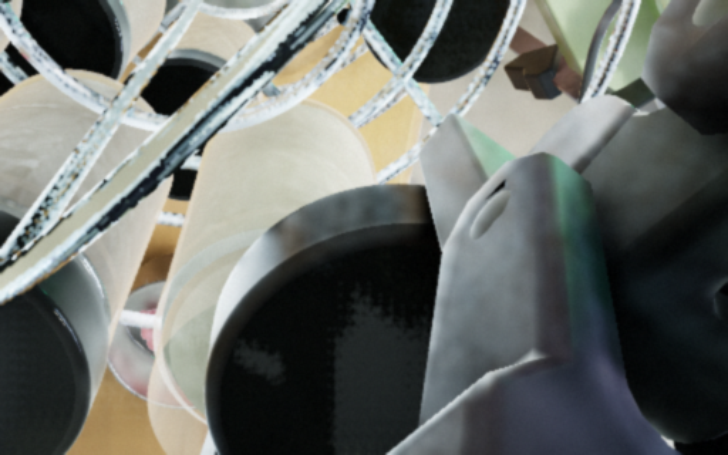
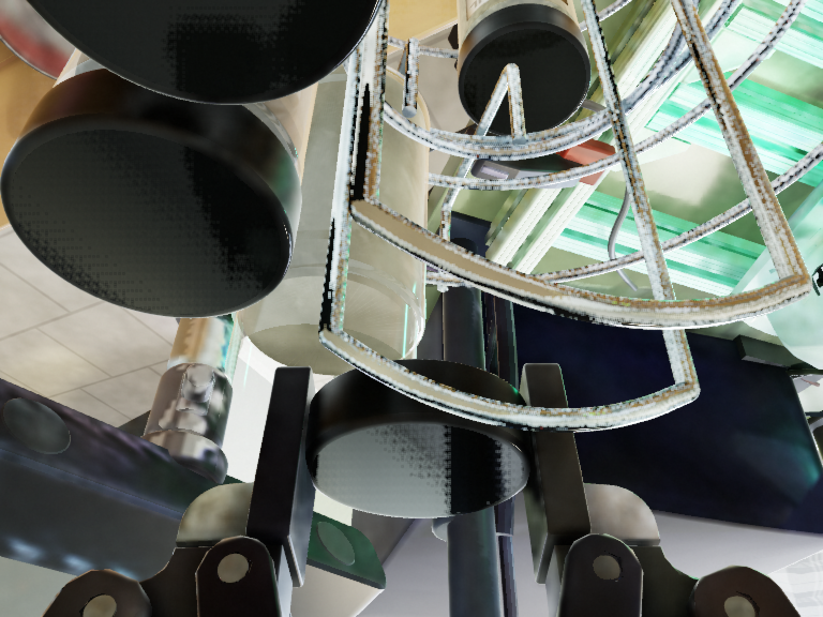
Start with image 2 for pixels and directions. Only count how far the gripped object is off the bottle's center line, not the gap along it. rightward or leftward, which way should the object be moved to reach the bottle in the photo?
leftward
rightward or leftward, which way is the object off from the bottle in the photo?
rightward
